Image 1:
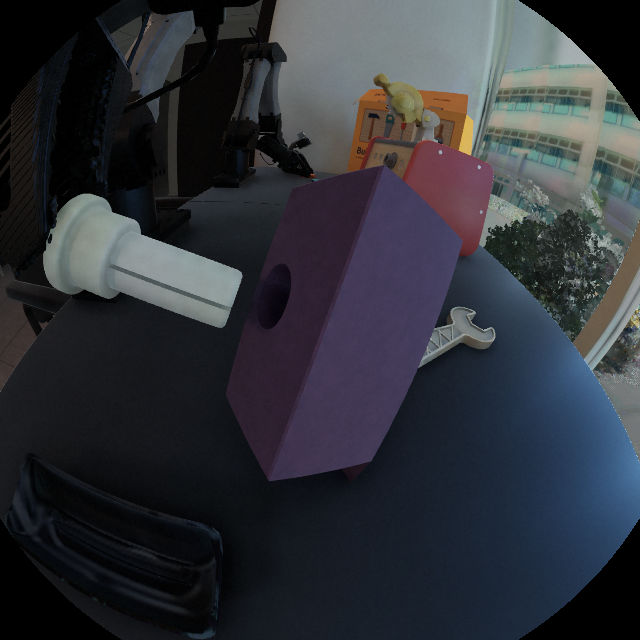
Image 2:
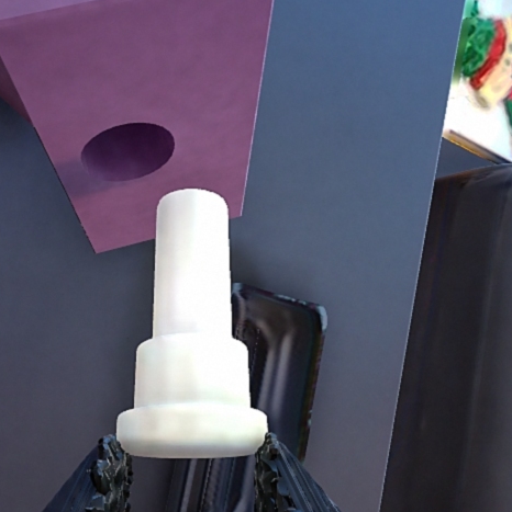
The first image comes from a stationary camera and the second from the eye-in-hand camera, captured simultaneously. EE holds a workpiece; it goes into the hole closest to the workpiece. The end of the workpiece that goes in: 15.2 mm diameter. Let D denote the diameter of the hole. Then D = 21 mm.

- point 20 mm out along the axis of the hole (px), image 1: (211, 278)
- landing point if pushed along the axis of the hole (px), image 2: (174, 150)
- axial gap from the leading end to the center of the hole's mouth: 15 mm
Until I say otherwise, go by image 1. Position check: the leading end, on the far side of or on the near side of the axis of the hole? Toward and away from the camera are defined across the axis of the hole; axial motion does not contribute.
near side
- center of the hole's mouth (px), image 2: (128, 154)
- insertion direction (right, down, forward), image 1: [0.78, 0.20, 0.59]
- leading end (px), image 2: (192, 205)
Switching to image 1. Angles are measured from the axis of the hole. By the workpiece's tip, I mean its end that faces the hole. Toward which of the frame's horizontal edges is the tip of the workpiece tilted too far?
Toward the bottom edge
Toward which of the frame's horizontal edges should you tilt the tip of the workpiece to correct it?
Toward the top edge
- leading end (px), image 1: (233, 300)
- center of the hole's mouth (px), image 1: (272, 296)
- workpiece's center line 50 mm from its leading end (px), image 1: (73, 241)
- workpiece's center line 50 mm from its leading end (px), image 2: (192, 449)
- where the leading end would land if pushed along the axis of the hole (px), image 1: (283, 313)
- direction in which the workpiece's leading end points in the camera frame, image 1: [0.88, 0.32, 0.36]
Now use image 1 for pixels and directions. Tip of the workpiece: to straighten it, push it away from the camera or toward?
Away
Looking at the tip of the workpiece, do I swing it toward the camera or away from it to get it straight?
Away
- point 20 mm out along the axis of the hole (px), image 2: (150, 232)
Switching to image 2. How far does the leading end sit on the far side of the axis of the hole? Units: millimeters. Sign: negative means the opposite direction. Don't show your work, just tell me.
3
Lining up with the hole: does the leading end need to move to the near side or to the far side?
near side
